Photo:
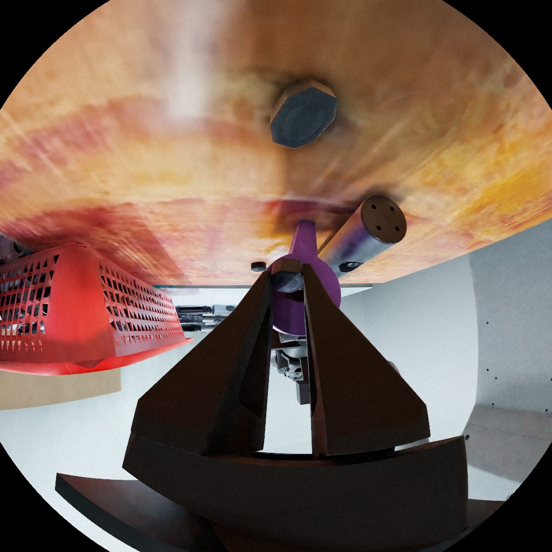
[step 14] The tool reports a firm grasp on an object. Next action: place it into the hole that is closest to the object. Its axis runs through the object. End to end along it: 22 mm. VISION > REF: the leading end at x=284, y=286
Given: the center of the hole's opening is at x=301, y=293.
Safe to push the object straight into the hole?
No. Swing the object's rear end 12.4° toward the bottom of the picture, pivoting on its leading end. Shift the object 9.4 mm to the right and 2.8 mm toward the bottom of the picture. Then guide it straight in.

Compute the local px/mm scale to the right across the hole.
1.9

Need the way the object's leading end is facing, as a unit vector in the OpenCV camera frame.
[-0.08, 0.42, 0.90]

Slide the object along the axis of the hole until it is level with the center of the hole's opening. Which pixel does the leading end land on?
x=283, y=287

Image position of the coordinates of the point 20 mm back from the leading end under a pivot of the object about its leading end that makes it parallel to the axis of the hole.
x=291, y=277
